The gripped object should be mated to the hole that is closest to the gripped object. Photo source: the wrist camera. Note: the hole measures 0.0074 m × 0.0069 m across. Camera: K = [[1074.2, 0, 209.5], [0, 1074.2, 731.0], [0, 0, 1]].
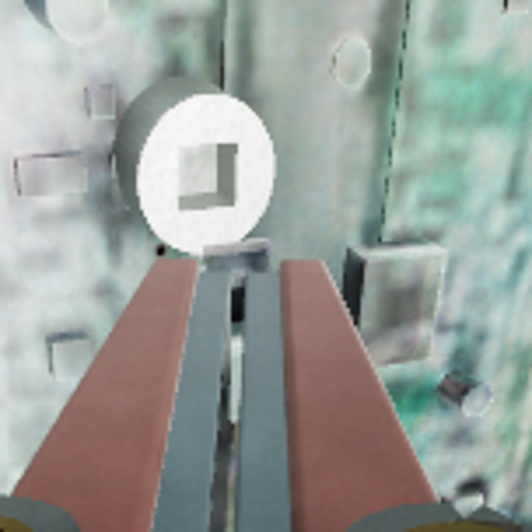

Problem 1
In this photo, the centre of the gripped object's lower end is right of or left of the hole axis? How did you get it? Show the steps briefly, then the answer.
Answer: Leading end at (240, 268), hole at (207, 177)
Gap along the axis ≈ 24.8 mm
Pushed straight in, it lands at (157, 199)
Its miss has a component of 50.5 px left
Scale that way ≈ 8.2 px/mm
Offset = 50.5 / 8.2 = 6.2 mm
Answer: left
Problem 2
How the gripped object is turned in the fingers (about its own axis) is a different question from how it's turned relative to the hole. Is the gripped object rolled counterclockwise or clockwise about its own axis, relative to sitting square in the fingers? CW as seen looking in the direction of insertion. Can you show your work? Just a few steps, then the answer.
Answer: Across its leading end, its midline runs from (207, 273) to (272, 264)
Square in the fingers, that would run from (207, 268) to (272, 269)
So it's rolled about 8° counterclockwise
Answer: counterclockwise
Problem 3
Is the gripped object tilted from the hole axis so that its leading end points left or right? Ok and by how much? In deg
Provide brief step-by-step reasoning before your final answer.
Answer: Leading end at (240, 268)
10 mm back along its center line: (238, 302)
If it were straight, that would be at (281, 303)
The difference has a component of 40.3 px left
At about 10.08 px/mm, that's 40.3 / 10.08 = 4.0 mm
Its back end leans asin(4.0 / 10) = 24° that way, so its leading end points right
Answer: right, 24 deg
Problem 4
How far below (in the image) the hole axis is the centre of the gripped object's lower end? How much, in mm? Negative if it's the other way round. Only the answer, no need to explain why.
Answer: 1.7
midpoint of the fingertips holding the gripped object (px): (236, 381)
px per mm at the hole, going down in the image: 9.4
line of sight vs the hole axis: 25 deg
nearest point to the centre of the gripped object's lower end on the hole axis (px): (297, 243)
